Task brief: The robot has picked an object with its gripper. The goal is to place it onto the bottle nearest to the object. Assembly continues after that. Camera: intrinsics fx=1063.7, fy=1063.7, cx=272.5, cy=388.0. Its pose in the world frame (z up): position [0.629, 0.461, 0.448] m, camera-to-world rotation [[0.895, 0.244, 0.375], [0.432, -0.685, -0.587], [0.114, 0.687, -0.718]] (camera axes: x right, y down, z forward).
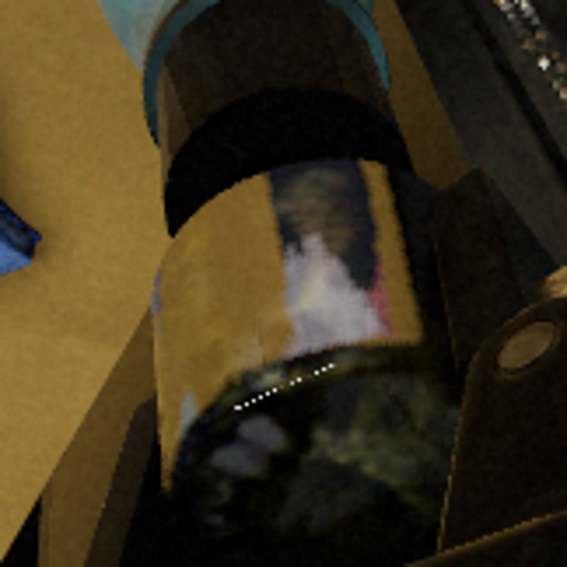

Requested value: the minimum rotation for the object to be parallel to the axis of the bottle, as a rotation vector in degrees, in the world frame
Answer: [-3, -2, 0]
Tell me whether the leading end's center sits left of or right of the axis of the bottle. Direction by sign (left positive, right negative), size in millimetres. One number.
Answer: -0.7
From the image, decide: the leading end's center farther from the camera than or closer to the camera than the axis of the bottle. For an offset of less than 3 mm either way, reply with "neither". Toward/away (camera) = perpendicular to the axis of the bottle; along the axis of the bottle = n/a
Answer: neither
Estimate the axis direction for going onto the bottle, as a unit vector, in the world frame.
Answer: [0.00, 0.00, -1.00]
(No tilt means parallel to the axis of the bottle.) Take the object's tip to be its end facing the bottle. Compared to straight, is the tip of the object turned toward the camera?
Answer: Yes
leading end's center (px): [317, 295]
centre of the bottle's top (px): [290, 202]
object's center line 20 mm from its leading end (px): [344, 423]
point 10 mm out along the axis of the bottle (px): [300, 247]
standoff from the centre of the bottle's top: 20.9 mm
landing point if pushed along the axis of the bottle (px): [294, 196]
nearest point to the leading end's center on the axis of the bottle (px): [312, 301]
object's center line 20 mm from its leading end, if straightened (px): [344, 415]
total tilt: 4°
